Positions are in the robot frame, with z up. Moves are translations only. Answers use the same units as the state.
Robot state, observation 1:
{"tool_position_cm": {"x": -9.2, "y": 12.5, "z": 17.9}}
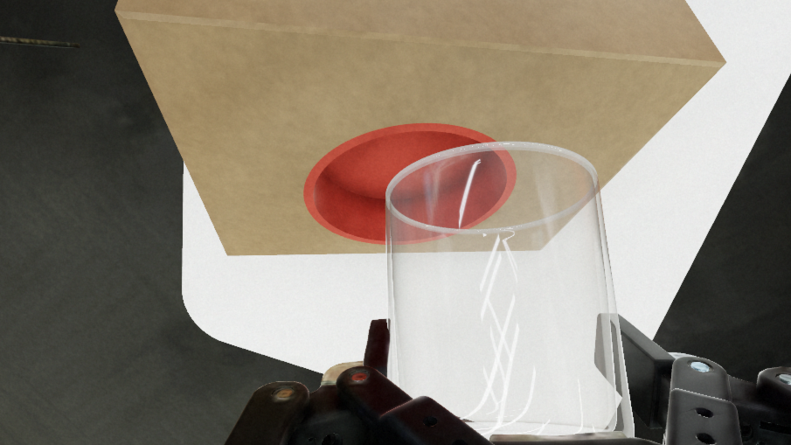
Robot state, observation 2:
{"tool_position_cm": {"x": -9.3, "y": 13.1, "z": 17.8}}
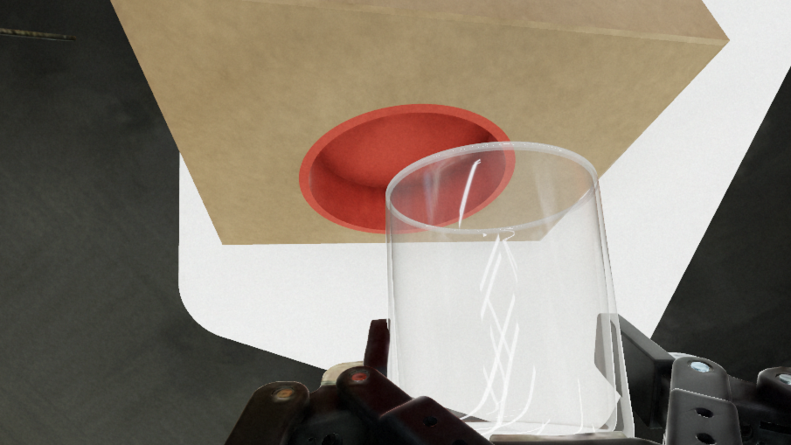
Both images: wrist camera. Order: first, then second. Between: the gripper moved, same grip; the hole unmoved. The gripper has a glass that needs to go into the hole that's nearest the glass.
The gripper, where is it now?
{"x": -9.3, "y": 13.1, "z": 17.8}
